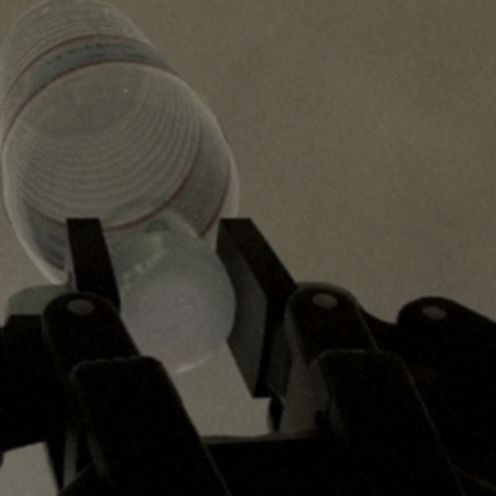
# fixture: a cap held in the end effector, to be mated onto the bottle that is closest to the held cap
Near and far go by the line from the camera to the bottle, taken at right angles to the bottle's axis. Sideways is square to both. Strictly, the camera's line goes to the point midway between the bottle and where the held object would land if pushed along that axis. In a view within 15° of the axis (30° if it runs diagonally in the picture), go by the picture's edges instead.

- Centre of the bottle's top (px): [156, 279]
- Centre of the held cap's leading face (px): [159, 292]
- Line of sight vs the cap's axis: 30 deg
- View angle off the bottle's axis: 30 deg
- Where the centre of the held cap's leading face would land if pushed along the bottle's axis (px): [157, 286]
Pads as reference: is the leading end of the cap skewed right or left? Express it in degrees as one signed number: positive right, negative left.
0
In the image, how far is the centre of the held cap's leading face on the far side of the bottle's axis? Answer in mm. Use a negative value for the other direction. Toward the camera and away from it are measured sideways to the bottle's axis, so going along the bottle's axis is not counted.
1.9
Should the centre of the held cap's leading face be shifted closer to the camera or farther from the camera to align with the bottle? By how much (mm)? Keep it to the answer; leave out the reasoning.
1.9 mm closer
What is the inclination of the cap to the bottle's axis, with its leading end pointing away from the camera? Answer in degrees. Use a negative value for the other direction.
1
